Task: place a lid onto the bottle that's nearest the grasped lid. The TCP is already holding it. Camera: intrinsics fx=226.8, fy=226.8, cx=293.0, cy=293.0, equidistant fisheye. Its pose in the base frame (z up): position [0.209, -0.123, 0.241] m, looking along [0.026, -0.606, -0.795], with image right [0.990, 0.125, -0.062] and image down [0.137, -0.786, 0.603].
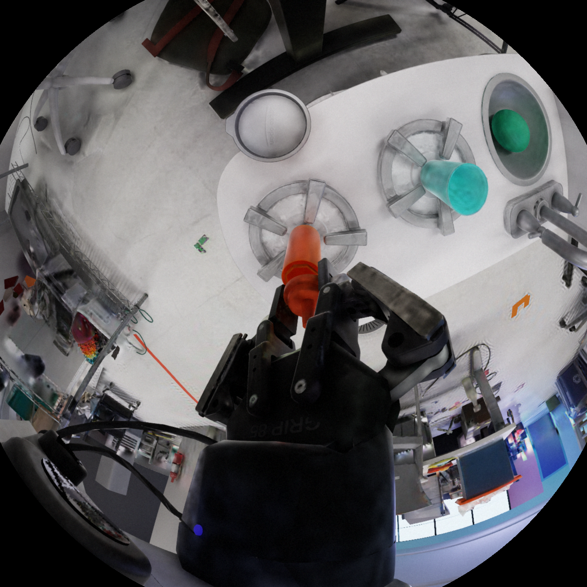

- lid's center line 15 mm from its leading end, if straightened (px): (308, 306)
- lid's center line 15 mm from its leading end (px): (308, 307)
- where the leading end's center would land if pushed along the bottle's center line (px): (308, 273)

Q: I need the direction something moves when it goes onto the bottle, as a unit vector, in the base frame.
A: [0.00, 0.00, -1.00]
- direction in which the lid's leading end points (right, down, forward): [0.06, -0.65, 0.76]
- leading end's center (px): (308, 293)
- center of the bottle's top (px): (301, 280)

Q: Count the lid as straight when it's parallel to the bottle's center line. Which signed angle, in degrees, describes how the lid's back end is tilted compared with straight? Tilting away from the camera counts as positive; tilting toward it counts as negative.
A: +4°

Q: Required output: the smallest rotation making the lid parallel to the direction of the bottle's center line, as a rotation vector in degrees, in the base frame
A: [-4, -1, 0]

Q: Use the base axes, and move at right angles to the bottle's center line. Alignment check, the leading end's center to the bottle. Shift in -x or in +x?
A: -x
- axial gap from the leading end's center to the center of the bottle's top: 27.0 mm

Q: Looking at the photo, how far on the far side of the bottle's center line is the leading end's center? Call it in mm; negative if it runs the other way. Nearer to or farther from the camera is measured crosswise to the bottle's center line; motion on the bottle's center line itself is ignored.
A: -7.5
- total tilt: 4°
